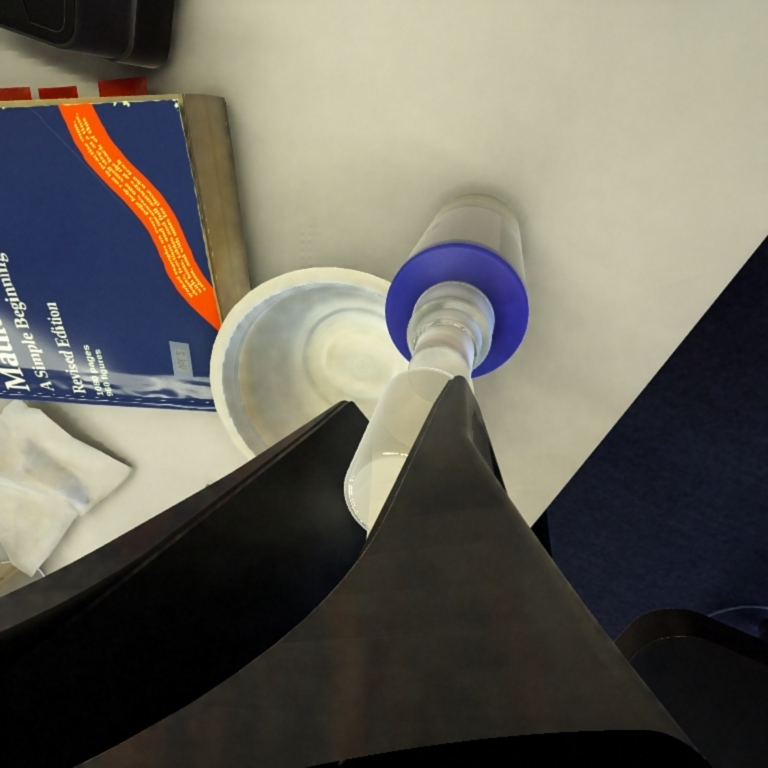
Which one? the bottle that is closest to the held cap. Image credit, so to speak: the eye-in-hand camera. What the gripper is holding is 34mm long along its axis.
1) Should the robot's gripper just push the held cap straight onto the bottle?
Not yet. Shift the held cap 2 mm away from the viewer. Then slide it straight on.
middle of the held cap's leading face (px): (426, 410)
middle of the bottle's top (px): (438, 376)
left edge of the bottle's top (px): (407, 368)
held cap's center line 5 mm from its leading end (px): (423, 421)
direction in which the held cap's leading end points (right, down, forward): [0.21, -0.43, 0.88]
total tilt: 1°
